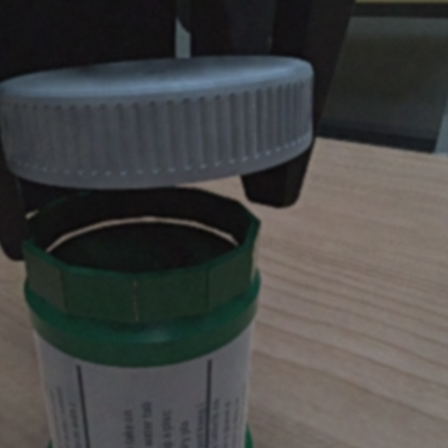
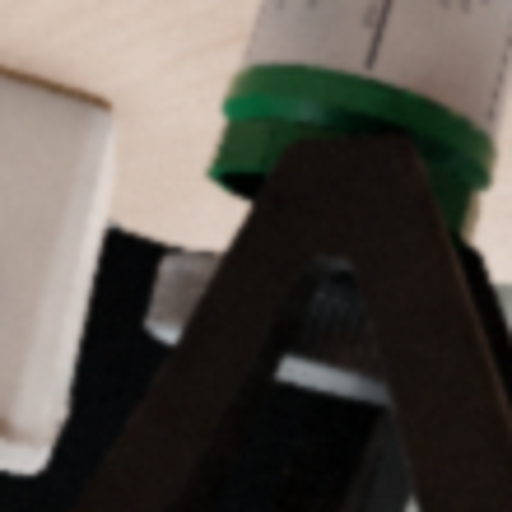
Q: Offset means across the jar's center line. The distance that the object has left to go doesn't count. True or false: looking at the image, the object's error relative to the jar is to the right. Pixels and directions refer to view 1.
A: True
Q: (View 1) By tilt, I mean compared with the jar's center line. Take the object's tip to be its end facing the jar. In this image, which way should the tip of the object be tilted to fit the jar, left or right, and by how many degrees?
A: Left, 4 degrees
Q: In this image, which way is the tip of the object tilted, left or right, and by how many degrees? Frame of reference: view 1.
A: Right, 4 degrees
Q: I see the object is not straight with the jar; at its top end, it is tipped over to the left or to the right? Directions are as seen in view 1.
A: It is tipped to the left.
